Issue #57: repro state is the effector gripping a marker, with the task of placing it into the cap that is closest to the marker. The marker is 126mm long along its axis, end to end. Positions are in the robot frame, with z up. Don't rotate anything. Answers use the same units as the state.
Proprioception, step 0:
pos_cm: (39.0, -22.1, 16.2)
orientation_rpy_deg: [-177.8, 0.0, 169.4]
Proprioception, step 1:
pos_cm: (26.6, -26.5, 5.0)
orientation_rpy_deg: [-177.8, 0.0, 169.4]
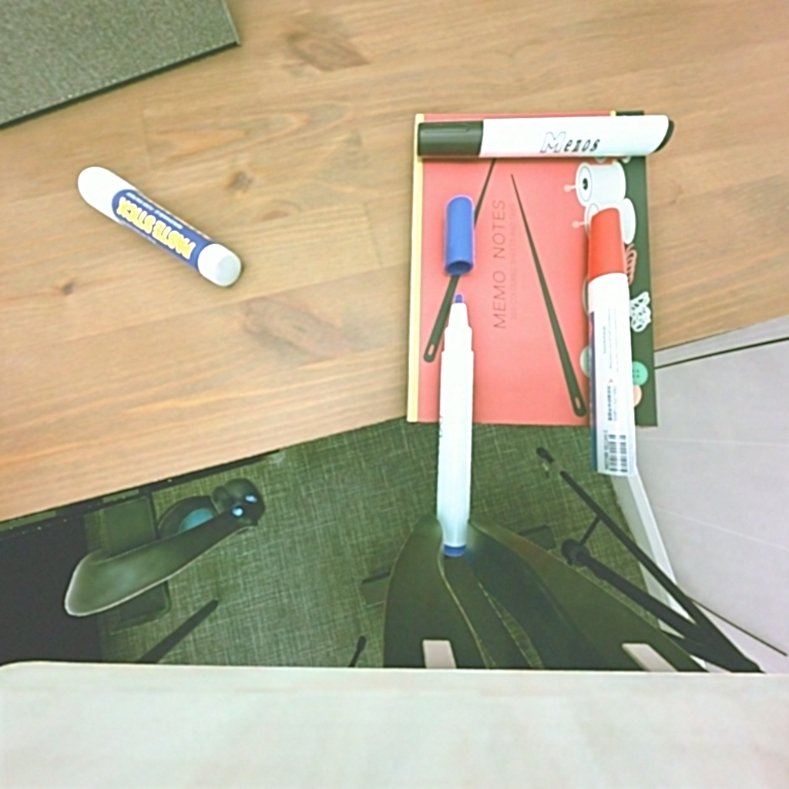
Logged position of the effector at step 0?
(39.0, -22.1, 16.2)

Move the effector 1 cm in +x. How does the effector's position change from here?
(1.0, 0.0, 0.0)
